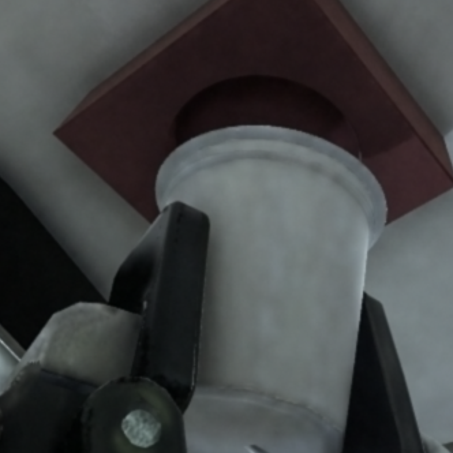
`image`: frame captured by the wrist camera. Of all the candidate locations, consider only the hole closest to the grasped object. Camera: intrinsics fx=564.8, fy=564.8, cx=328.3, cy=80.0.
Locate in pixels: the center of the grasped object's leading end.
(271, 204)

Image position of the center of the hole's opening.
(263, 163)

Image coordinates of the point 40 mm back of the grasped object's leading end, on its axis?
(236, 396)

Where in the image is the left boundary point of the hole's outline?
(165, 145)

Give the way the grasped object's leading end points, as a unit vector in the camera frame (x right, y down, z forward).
[0.07, -0.63, 0.77]

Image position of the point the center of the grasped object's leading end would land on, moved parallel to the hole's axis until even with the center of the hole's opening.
(281, 148)

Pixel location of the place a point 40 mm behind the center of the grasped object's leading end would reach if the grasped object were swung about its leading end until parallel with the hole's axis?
(243, 363)

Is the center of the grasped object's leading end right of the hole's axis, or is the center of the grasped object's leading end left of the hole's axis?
Right

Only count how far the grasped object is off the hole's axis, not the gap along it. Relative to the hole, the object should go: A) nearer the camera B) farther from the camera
B

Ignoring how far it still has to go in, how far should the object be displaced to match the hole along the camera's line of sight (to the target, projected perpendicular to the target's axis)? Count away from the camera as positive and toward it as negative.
+5.8 mm

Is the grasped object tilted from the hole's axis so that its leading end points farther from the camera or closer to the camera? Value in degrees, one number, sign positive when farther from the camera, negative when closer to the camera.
-14
